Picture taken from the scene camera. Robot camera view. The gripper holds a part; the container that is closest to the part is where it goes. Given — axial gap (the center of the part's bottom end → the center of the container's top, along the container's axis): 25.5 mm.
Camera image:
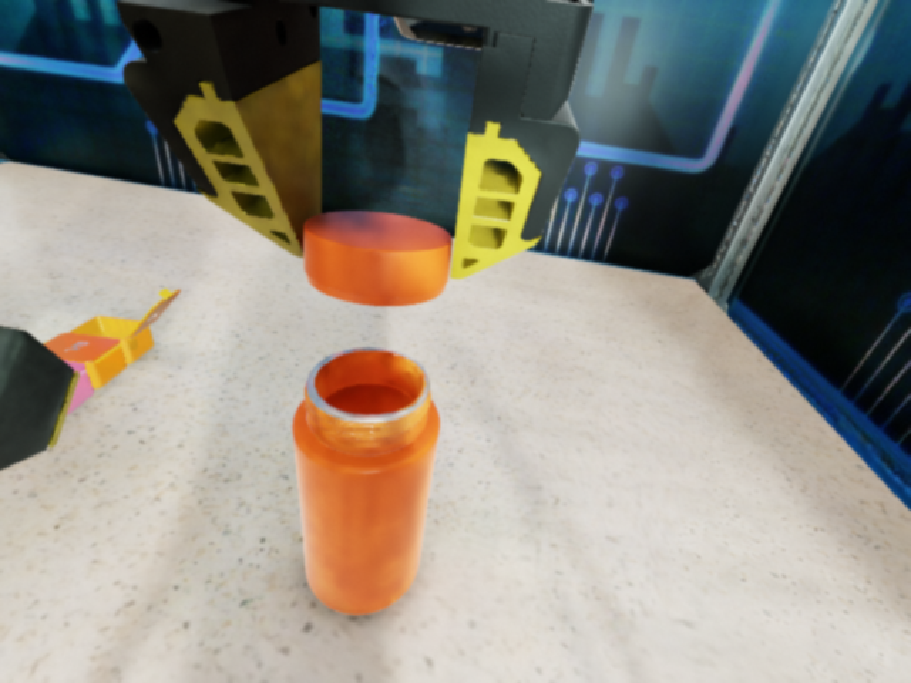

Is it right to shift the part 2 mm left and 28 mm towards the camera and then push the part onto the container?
No. Tilt the part's top 2 degrees towards the camera, pivoting on its leading end. Then make that move, and slide it straight on.
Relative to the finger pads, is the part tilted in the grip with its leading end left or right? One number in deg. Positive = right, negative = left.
-1
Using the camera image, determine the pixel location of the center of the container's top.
[370, 379]
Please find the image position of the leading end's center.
[378, 277]
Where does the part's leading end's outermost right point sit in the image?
[444, 282]
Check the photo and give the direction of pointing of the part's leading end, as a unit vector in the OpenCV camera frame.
[-0.14, 0.87, 0.48]
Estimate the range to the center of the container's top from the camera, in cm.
14.7 cm
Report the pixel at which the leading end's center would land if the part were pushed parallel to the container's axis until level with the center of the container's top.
[375, 337]
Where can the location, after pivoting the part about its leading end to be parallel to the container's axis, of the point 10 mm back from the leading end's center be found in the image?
[379, 251]
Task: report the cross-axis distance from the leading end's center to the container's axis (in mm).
28
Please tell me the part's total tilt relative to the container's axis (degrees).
2
